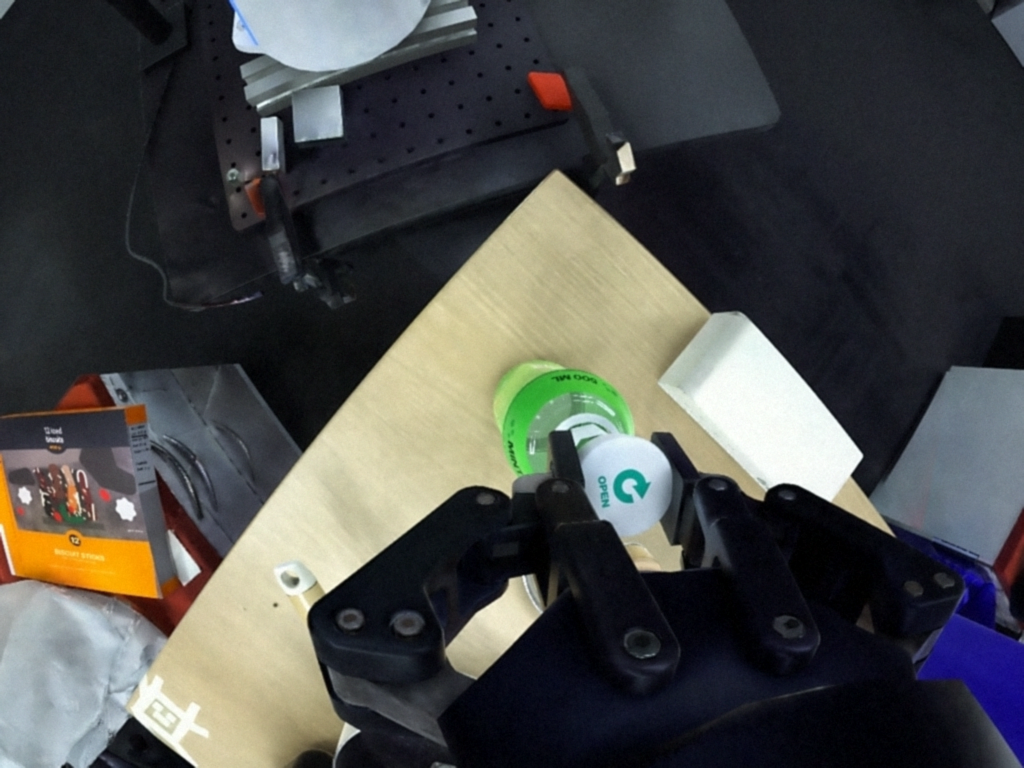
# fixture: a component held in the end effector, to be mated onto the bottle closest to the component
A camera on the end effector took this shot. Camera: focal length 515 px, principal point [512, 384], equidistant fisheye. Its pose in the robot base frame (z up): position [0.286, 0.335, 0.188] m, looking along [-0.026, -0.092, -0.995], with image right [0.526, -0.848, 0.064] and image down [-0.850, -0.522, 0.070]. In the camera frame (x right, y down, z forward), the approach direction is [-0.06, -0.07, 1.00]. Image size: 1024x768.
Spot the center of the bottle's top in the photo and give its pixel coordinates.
[596, 462]

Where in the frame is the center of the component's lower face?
[612, 479]

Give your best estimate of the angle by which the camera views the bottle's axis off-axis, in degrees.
18°

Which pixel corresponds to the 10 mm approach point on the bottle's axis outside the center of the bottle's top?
[602, 467]

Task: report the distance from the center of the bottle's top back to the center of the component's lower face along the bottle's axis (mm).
32 mm

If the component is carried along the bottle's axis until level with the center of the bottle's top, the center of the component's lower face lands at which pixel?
[591, 458]

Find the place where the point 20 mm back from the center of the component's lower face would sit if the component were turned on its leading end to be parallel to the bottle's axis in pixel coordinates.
[629, 496]

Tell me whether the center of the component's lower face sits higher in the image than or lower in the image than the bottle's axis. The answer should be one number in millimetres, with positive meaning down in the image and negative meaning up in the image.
-1

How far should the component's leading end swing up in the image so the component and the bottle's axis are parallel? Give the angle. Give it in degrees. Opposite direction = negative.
9

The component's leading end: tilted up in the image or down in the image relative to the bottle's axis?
down

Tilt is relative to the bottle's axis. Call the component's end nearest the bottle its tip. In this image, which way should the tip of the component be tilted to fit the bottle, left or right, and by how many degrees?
Left, 4 degrees

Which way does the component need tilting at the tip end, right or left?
Left

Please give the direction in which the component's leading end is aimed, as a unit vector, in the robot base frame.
[-0.09, -0.13, -0.99]

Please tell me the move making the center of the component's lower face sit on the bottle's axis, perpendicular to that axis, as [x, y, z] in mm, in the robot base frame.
[-0.2, -2.4, 0.0]

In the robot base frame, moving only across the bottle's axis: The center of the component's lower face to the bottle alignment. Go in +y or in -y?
-y
